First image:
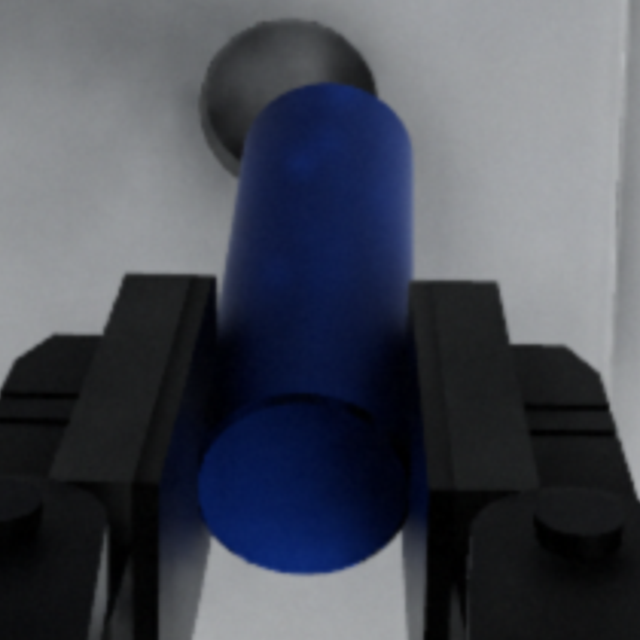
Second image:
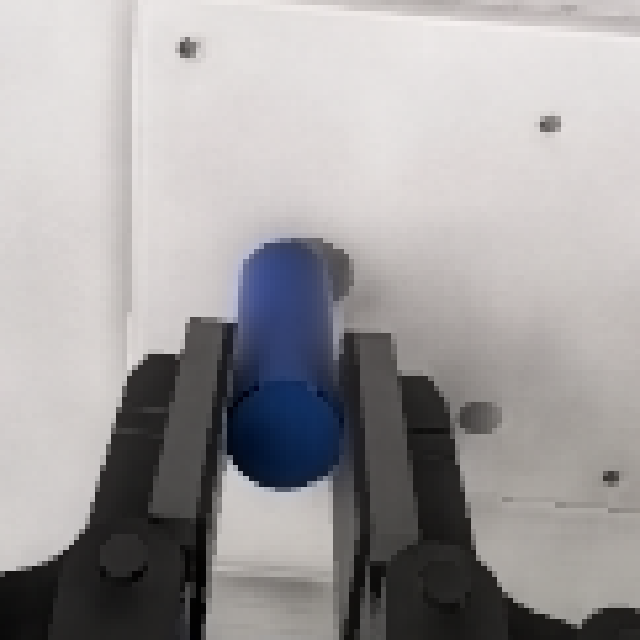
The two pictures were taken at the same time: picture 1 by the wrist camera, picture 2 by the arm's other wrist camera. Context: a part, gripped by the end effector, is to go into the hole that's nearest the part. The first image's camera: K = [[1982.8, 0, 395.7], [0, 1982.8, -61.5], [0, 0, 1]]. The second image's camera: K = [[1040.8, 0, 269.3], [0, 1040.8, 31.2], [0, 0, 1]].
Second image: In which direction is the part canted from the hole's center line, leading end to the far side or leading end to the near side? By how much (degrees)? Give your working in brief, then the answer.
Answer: Leading end at [284, 282]
30 mm back along its center line: [284, 365]
If it were straight, that would be at [275, 416]
The difference has a component of 43.9 px to the near side
At about 4.79 px/mm, that's 43.9 / 4.79 = 9.2 mm
Its back end leans asin(9.2 / 30) = 18° that way, so its leading end points to the far side
Answer: far side, 18 degrees
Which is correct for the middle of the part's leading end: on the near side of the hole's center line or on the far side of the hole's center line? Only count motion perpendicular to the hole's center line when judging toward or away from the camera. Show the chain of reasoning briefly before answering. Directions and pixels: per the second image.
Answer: Leading end at [284, 282], hole at [306, 275]
Gap along the axis ≈ 6.4 mm
Pushed straight in, it lands at [285, 258]
Its miss has a component of 15.6 px to the near side
Scale that way ≈ 4.23 px/mm
Offset = 15.6 / 4.23 = 3.7 mm
Answer: near side
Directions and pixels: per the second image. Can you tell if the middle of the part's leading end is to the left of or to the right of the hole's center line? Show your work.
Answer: Leading end at [284, 282], hole at [306, 275]
Gap along the axis ≈ 6.4 mm
Pushed straight in, it lands at [285, 258]
Its miss has a component of 21.4 px left
Scale that way ≈ 5.45 px/mm
Offset = 21.4 / 5.45 = 3.9 mm
Answer: left
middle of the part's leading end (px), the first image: [328, 156]
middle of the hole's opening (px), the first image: [288, 106]
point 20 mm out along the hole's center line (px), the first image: [281, 145]
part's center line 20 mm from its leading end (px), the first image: [319, 271]
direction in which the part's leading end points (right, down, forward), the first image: [0.01, -0.39, 0.92]
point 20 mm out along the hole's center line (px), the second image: [303, 355]
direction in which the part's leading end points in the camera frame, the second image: [0.01, -0.18, 0.98]
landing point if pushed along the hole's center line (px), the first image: [329, 143]
